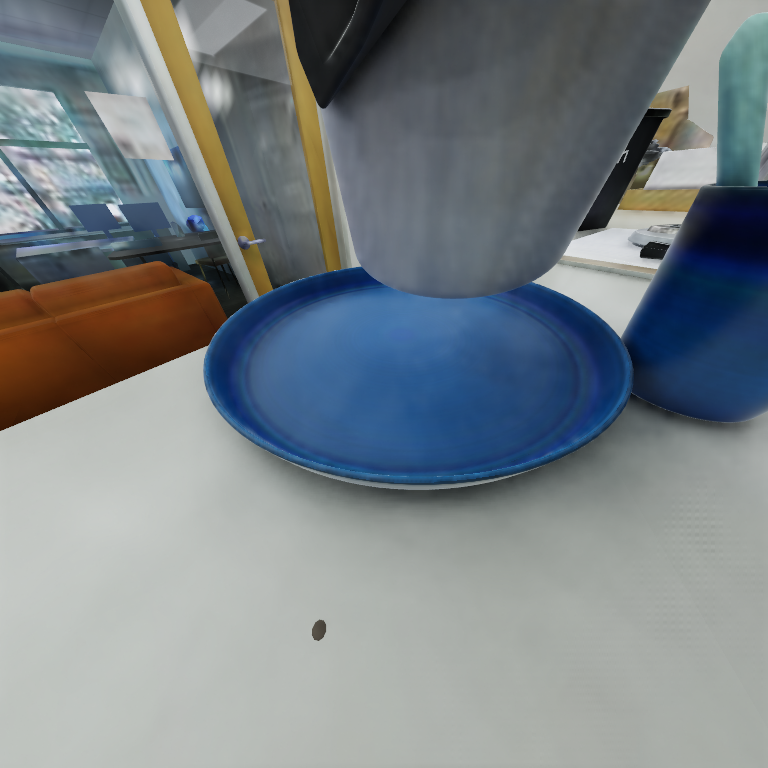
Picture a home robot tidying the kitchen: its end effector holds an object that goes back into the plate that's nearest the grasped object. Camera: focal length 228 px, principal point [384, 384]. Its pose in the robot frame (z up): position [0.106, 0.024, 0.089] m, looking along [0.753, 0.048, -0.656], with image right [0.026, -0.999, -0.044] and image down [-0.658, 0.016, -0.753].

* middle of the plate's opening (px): [402, 311]
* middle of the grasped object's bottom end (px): [450, 244]
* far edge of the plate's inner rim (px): [413, 265]
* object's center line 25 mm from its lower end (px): [457, 192]
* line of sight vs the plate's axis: 67°
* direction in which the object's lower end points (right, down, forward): [0.10, 0.56, 0.82]
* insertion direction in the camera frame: [0.04, 0.75, 0.66]

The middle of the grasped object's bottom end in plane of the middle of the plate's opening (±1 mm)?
no
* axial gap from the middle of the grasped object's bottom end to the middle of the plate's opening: 38.3 mm
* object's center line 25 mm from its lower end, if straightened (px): [458, 189]
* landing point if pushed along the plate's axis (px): [442, 307]

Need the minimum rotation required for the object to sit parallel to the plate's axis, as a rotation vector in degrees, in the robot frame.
[3, 14, 0]

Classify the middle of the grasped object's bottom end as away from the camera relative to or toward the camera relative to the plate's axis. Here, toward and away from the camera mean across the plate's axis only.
away

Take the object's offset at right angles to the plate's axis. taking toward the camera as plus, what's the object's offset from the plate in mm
-8.5 mm

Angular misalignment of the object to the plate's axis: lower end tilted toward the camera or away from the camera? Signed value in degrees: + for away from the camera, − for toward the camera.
15

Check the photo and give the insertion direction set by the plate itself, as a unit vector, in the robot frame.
[0.00, 0.00, -1.00]

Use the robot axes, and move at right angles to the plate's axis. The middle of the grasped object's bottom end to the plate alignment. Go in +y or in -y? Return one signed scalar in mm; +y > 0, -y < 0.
28.5
